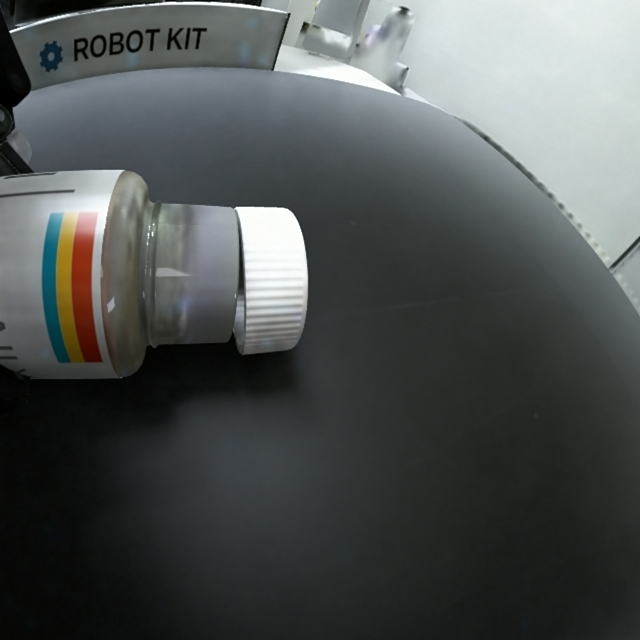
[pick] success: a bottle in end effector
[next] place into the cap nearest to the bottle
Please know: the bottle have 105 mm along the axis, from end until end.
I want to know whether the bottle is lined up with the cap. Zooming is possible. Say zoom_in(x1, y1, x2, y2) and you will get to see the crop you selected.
zoom_in(0, 110, 340, 450)
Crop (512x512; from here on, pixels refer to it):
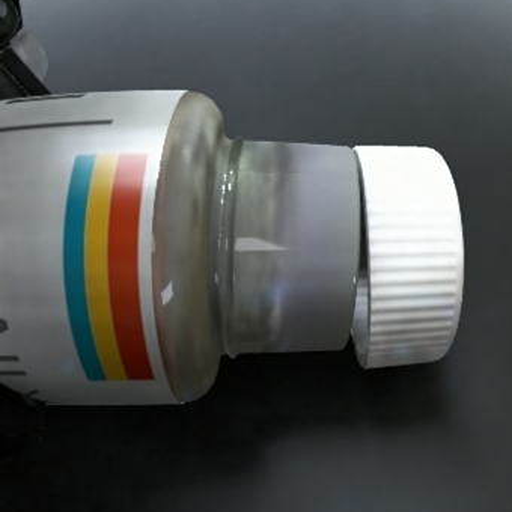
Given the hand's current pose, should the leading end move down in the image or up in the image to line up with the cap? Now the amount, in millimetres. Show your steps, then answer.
Leading end at x=338, y=248, cap at x=353, y=257
Gap along the axis ≈ 3.0 mm
Pushed straight in, it lands at x=355, y=247
Its miss has a component of 10.4 px up in the image
Scale that way ≈ 5.65 px/mm
Offset = 10.4 / 5.65 = 1.8 mm
=> 1.8 mm down
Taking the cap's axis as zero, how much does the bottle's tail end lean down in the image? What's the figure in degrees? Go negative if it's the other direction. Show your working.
Leading end at x=338, y=248
50 mm back along its center line: x=59, y=249
If it were straight, that would be at x=69, y=270
The difference has a component of 21.3 px up in the image
At about 5.93 px/mm, that's 21.3 / 5.93 = 3.6 mm
Its tail end leans asin(3.6 / 50) = 4° that way, so its leading end points down in the image
=> -4
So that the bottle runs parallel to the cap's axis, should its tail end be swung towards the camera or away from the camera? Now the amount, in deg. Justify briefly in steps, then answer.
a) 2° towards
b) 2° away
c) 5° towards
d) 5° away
Leading end at x=338, y=248
50 mm back along its center line: x=59, y=249
If it were straight, that would be at x=69, y=270
The difference has a component of 10.9 px towards the camera
At about 2.45 px/mm, that's 10.9 / 2.45 = 4.4 mm
Its tail end leans asin(4.4 / 50) = 5° that way, so its leading end points away from the camera
=> d
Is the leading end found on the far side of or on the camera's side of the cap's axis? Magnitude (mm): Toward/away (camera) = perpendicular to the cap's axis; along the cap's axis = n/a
Hard to tell from this view: probably between 12.0 mm to the camera's side and 1.0 mm to the camera's side. I'd look again from closer, or from another side.
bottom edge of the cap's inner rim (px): x=359, y=353
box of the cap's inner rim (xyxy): [343, 160, 368, 354]
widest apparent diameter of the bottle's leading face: 203 px
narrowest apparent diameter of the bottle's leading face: 36 px
